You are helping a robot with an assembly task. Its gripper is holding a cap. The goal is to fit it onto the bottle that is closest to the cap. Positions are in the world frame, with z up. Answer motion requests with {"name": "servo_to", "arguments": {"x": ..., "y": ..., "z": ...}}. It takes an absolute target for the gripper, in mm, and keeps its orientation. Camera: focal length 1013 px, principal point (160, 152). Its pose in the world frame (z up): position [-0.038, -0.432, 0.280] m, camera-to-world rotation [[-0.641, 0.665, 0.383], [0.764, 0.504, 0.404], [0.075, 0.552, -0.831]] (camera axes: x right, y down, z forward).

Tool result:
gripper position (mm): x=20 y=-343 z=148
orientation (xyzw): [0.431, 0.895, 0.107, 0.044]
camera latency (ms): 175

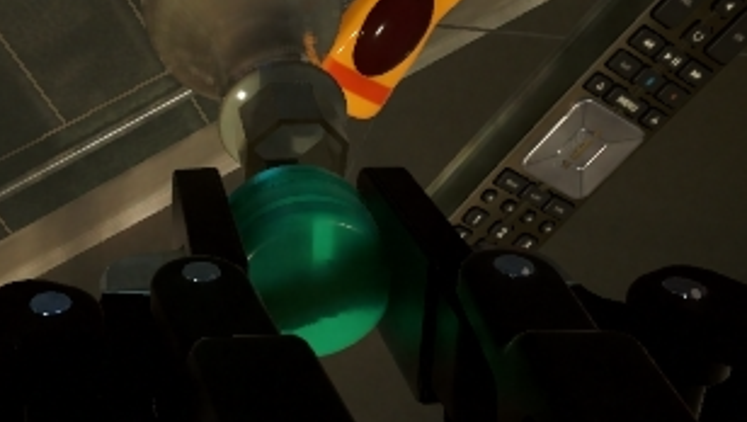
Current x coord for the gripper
20
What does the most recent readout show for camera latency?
175 ms
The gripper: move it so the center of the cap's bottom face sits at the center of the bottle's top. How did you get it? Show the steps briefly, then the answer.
Now at x=20 y=-343 z=148
Move by x=0 y=9 z=-30
x: 20 + 0 = 20
y: -343 + 9 = -334
z: 148 - 30 = 118
Answer: {"name": "servo_to", "arguments": {"x": 20, "y": -334, "z": 118}}
